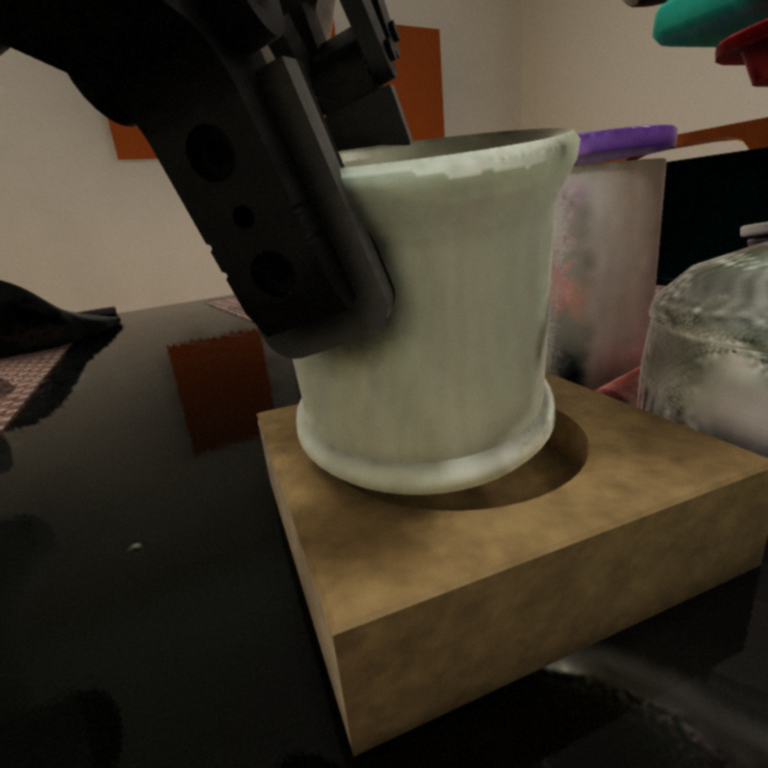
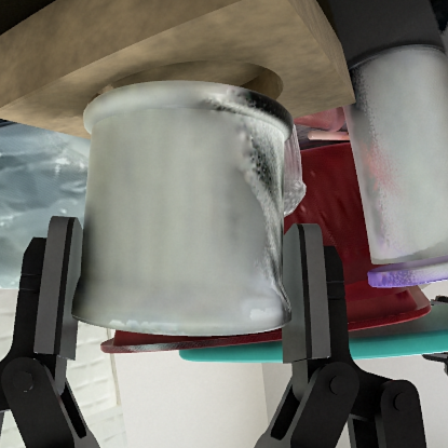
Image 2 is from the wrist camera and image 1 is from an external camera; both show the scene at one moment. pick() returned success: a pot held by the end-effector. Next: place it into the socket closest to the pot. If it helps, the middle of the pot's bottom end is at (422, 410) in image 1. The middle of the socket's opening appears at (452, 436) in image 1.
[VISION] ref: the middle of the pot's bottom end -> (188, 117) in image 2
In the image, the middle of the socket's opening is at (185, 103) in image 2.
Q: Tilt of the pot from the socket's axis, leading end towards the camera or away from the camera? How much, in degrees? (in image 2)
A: 0°
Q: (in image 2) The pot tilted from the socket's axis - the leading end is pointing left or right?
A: right
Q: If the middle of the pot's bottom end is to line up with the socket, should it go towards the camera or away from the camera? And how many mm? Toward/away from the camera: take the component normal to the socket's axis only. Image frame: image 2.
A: away, 7.4 mm
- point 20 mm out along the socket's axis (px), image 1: (448, 363)
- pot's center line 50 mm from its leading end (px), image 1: (405, 208)
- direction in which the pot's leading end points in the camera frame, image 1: [0.11, 0.86, 0.49]
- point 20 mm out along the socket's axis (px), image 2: (193, 162)
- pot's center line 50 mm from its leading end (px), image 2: (181, 280)
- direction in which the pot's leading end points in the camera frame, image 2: [0.05, -0.99, 0.16]
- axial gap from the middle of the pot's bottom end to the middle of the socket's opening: 7.4 mm
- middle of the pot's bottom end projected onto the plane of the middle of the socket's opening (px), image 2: (185, 96)
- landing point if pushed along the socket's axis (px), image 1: (424, 436)
